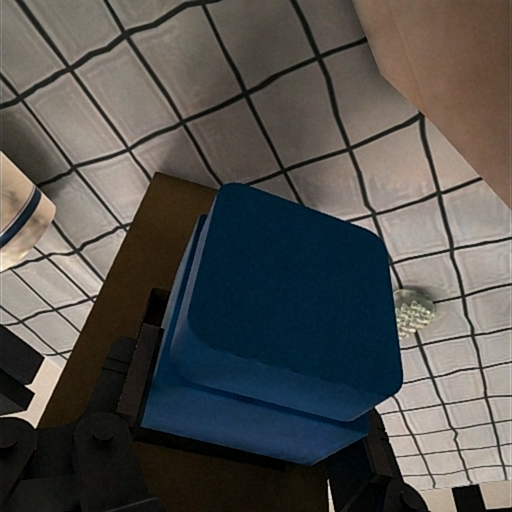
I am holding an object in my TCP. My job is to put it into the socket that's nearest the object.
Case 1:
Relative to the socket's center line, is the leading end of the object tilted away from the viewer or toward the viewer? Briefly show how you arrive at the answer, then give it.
If it were straight, the object would be seen about 36° from end-on
It's seen about 31° from end-on
Its rear end leans 36 - 31 = 5° toward the viewer, so its leading end points away from the viewer
Final answer: away

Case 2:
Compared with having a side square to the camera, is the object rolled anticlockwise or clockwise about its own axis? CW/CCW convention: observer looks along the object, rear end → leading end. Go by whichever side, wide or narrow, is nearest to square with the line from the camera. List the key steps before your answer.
Across its leading end, its midline runs from [157, 337] to [314, 381]
Square to the camera, that would run from [175, 308] to [305, 415]
So it's rolled about 27° anticlockwise
Final answer: anticlockwise

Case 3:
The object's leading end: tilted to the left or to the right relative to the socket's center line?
left

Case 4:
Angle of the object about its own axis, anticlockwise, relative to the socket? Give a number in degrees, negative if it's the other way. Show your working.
Across its leading end, its midline runs from [157, 337] to [314, 381]
Matched to the socket, that would run from [157, 337] to [314, 381]
So it's rolled about 0°
Final answer: 0

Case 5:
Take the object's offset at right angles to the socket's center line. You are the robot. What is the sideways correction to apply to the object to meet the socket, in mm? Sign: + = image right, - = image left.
-7.0 mm

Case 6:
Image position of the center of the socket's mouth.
[215, 369]

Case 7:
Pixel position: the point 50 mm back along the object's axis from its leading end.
[294, 289]

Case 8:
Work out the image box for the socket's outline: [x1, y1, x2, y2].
[101, 286, 295, 473]

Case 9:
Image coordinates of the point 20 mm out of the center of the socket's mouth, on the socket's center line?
[227, 340]

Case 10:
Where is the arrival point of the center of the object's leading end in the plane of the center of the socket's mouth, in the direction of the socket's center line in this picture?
[230, 378]

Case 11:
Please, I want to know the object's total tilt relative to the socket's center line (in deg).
8 deg
